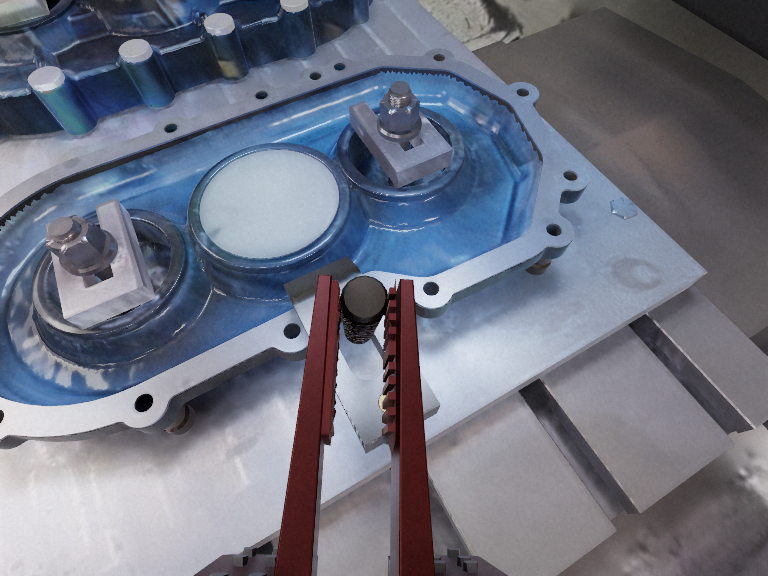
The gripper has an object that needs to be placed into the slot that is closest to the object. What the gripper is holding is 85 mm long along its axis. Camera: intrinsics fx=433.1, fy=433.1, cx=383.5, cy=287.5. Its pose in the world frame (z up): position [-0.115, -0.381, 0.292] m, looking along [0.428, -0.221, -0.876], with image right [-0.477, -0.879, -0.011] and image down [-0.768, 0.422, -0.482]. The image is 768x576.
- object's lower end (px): (358, 329)
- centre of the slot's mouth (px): (354, 335)
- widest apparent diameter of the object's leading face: 30 px
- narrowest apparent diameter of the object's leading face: 30 px
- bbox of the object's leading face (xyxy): [343, 314, 373, 344]
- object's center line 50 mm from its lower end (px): (361, 314)
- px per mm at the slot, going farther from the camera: 1.8
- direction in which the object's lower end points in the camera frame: [-0.08, 0.21, 0.98]
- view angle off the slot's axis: 23°
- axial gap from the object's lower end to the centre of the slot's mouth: 0.004 m
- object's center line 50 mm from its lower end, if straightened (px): (350, 278)
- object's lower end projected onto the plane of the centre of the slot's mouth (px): (359, 332)
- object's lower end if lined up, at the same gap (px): (353, 332)

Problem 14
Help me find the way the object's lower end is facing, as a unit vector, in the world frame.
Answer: [0.30, -0.06, -0.95]

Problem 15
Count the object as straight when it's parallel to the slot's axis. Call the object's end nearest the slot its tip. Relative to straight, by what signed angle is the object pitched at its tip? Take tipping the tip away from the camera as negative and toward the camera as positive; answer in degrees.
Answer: -17°

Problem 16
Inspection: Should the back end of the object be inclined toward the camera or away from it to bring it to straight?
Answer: The back end should be inclined 17° away from the camera.

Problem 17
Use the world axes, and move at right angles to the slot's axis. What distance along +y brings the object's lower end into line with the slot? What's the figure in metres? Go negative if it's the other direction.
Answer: 0.003

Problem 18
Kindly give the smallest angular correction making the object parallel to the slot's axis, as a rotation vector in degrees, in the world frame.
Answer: [3, 17, 0]

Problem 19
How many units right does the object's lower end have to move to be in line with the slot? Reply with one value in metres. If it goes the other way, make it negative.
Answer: -0.003

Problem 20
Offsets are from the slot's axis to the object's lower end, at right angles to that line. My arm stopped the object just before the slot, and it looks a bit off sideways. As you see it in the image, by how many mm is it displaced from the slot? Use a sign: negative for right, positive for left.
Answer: -3 mm
